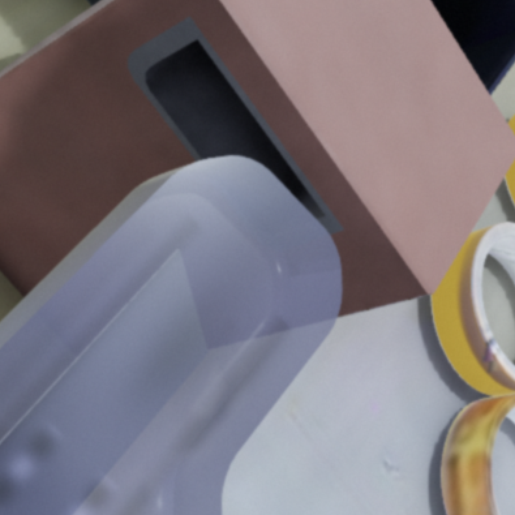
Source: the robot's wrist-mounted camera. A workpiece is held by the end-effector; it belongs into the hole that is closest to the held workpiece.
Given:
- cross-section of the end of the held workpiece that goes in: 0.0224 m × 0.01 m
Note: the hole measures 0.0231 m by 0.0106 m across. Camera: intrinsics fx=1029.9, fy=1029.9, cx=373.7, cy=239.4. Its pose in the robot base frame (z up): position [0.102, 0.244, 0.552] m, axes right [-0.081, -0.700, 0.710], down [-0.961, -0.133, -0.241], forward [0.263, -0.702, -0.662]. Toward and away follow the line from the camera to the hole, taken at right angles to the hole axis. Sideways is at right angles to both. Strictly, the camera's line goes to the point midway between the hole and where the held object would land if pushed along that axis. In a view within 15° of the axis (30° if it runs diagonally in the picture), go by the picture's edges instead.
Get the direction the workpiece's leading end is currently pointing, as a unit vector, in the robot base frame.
[0.74, -0.63, 0.21]

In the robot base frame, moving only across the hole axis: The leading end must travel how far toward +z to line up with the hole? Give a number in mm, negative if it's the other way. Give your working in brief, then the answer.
Move to the right ≈ -8.1 mm, along [-0.66, -0.69, 0.28]
Move away from the viewer ≈ 4.7 mm, along [-0.19, -0.20, -0.96]
z: -8.1 × 0.28 + 4.7 × -0.96 = -6.8 mm
Final answer: -6.8

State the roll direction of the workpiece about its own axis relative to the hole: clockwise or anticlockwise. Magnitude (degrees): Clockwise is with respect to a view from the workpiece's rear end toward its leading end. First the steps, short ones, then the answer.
Across its leading end, its midline runs from (232, 156) to (321, 261)
Matched to the hole, that would run from (233, 156) to (320, 262)
So it's rolled about 1° anticlockwise
Final answer: anticlockwise, 1 degree

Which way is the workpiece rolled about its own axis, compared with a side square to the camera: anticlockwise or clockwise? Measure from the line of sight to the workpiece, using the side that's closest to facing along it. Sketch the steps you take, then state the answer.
Across its leading end, its midline runs from (232, 156) to (321, 261)
Square to the camera, that would run from (223, 163) to (332, 257)
So it's rolled about 19° clockwise
Final answer: clockwise

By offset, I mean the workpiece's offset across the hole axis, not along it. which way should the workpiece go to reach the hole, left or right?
left

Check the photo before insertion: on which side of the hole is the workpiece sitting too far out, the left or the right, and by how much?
The right, 8.1 mm

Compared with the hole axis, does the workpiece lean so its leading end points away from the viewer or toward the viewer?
toward

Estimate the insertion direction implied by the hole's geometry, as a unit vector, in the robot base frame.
[0.72, -0.69, 0.00]
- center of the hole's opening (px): (231, 145)
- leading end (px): (278, 210)
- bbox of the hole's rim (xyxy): [137, 39, 325, 237]
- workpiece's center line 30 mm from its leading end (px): (78, 440)
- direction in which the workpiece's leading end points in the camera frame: [0.53, -0.68, 0.50]
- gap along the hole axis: 6.6 mm
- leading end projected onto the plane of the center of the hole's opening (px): (308, 174)
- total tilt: 13 degrees
